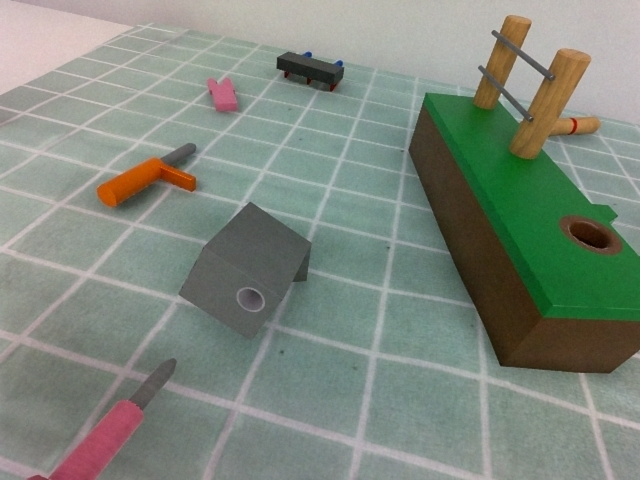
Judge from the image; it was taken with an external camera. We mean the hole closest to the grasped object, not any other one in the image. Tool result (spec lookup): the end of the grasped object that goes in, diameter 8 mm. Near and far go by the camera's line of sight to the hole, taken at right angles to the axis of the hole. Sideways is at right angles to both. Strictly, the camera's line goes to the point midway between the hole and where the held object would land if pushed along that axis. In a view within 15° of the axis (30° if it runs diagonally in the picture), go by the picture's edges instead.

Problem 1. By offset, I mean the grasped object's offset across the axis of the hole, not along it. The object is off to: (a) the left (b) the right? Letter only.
a

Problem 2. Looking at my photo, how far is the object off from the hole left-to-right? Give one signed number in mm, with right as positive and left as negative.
-9.5 mm

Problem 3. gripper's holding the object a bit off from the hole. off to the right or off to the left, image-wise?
to the left

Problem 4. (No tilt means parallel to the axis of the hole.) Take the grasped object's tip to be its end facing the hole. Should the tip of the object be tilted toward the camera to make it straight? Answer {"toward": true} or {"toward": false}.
{"toward": true}

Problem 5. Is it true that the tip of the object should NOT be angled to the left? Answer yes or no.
no
